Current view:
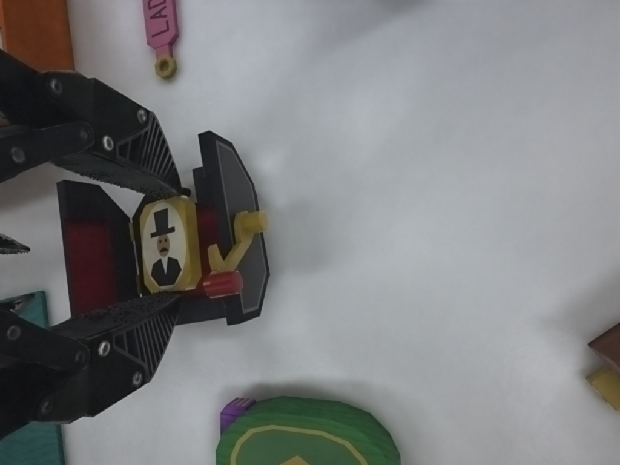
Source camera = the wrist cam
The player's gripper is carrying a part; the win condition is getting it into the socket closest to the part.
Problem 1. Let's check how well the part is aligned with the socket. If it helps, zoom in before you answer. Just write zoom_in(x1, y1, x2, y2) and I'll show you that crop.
zoom_in(70, 120, 290, 340)
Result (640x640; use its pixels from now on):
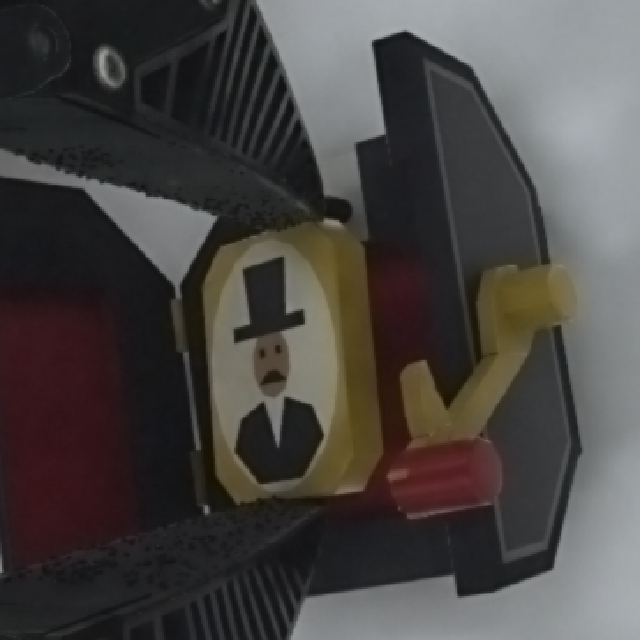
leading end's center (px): (305, 365)
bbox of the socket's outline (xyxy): [256, 246, 456, 526]
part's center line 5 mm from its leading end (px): (281, 364)
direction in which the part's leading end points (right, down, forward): [0.54, 0.03, 0.84]
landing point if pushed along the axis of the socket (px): (341, 365)
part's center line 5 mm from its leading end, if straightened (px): (286, 364)
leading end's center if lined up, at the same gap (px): (316, 386)
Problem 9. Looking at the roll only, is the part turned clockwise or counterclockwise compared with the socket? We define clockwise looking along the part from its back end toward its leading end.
clockwise
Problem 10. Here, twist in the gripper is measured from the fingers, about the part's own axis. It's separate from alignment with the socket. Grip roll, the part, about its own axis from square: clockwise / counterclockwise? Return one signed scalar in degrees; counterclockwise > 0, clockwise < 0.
9
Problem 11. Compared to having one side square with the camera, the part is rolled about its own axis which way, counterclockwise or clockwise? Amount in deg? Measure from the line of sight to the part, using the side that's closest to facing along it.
9 degrees counterclockwise
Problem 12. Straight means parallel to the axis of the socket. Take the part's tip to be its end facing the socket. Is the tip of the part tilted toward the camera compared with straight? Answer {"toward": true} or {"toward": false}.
{"toward": true}
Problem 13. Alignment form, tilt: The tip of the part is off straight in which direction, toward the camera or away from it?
The tip is off straight by 14° toward the camera.
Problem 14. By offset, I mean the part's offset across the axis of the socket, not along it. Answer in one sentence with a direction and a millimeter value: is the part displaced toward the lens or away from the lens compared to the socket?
It is displaced 2.5 mm away from the lens.
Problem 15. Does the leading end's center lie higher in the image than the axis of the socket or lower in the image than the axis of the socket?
higher
